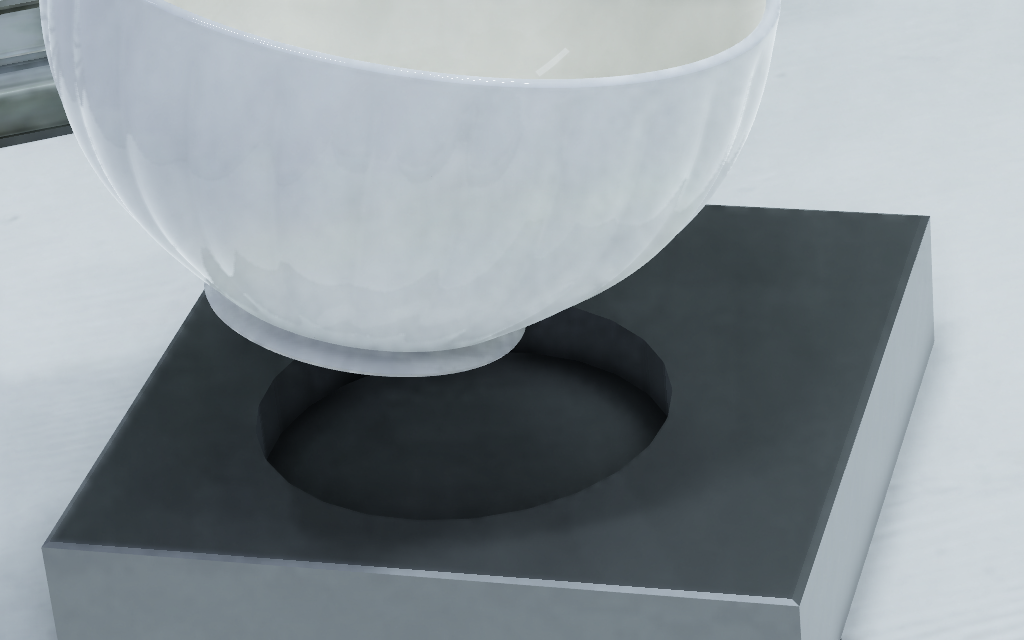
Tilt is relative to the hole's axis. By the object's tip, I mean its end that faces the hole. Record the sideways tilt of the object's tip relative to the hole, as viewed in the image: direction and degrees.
Left, 13°
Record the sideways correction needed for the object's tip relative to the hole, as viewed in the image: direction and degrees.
Right, 13°
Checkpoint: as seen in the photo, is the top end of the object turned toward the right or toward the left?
right
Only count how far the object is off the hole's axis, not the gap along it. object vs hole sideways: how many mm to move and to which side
15 mm, right
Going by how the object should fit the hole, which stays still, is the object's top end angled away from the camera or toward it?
The top end is angled 5 degrees away from the camera.
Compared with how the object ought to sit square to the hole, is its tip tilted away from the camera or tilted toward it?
Toward it
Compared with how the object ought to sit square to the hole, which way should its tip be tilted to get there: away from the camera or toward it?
Away from the camera
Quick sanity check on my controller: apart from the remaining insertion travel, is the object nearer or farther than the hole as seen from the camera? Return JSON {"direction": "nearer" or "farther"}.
{"direction": "farther"}
